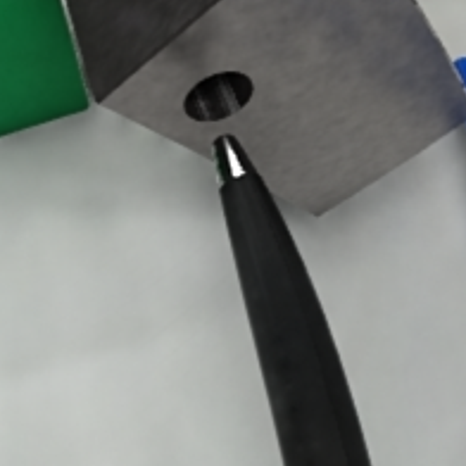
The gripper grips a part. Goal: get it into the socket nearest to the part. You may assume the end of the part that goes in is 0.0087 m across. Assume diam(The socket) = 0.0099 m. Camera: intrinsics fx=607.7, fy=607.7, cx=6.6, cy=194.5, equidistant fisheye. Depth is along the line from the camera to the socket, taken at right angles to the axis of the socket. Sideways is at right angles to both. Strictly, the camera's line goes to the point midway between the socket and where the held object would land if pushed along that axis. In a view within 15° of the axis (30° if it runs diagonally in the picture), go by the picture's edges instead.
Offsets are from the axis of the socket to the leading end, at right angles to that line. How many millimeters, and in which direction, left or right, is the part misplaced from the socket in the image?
2 mm, left
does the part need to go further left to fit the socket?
no
